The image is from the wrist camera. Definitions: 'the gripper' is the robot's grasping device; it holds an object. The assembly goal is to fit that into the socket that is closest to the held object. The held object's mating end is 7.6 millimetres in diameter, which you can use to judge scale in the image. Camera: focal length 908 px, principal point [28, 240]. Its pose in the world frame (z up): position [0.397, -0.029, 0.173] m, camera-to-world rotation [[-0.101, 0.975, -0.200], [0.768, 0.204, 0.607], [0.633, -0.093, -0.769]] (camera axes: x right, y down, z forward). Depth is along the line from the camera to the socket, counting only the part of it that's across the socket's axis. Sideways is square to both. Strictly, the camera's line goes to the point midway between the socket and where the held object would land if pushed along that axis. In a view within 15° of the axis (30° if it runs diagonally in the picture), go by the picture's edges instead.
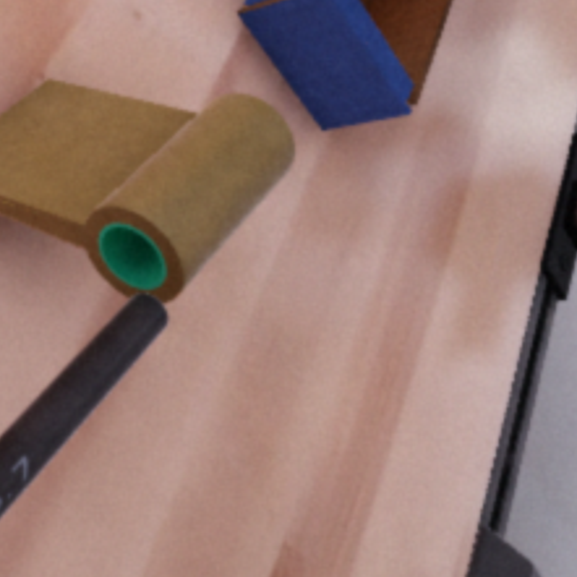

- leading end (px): [155, 304]
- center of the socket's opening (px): [131, 256]
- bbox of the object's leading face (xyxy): [138, 287, 174, 321]
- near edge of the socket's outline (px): [146, 239]
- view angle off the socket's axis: 51.3°
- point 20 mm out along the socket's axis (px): [61, 328]
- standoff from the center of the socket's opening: 0.81 cm
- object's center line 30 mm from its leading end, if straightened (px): [40, 431]
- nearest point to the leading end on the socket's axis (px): [104, 284]
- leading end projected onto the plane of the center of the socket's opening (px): [182, 274]
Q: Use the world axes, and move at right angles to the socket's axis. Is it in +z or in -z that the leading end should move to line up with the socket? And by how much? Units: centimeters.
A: -z, 0.88 cm
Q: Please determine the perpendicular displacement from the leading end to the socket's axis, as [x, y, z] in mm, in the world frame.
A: [-3.1, -3.1, -8.8]
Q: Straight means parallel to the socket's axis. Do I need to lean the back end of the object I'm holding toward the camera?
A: Yes.
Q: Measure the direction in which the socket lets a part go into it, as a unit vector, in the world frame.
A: [-0.71, 0.70, 0.00]
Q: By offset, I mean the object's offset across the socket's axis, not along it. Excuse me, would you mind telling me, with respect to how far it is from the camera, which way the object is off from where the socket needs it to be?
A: Too near the camera
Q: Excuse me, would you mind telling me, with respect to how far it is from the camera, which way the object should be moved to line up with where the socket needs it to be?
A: Farther from the camera
